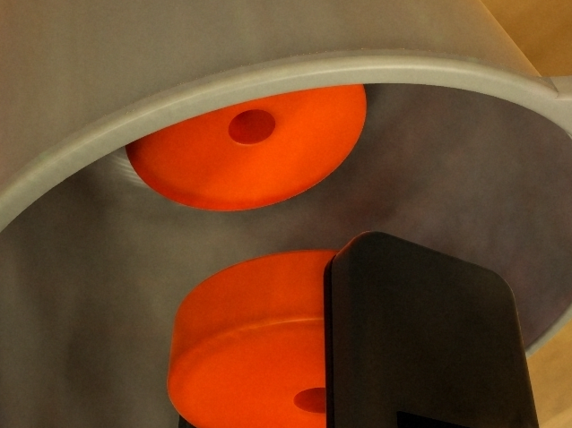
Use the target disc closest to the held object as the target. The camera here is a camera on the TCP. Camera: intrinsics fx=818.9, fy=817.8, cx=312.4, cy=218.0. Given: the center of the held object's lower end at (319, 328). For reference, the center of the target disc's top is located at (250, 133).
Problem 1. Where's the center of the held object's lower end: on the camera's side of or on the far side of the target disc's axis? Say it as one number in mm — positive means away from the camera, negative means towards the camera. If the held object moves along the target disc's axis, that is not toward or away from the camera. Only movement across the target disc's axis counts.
+2.8
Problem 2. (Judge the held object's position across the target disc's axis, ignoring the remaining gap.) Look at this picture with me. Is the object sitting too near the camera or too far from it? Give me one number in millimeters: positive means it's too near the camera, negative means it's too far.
-2.8 mm
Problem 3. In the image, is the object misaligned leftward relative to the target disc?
No
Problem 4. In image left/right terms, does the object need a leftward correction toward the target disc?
Yes
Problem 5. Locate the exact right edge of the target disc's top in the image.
(368, 100)
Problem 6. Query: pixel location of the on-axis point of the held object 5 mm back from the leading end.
(320, 362)
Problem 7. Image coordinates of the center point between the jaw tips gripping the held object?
(330, 335)
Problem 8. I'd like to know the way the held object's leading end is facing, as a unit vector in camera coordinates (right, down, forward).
[0.00, -0.79, 0.62]
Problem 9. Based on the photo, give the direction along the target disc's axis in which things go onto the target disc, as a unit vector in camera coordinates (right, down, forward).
[-0.24, -0.76, 0.60]
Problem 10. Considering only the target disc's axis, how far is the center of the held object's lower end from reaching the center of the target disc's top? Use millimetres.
34.3 mm
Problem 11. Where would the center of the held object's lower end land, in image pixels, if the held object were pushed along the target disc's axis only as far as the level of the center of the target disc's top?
(264, 142)
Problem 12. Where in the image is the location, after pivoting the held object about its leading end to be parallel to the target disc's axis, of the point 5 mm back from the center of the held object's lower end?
(329, 361)
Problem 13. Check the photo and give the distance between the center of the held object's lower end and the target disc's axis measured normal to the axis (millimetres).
3.3
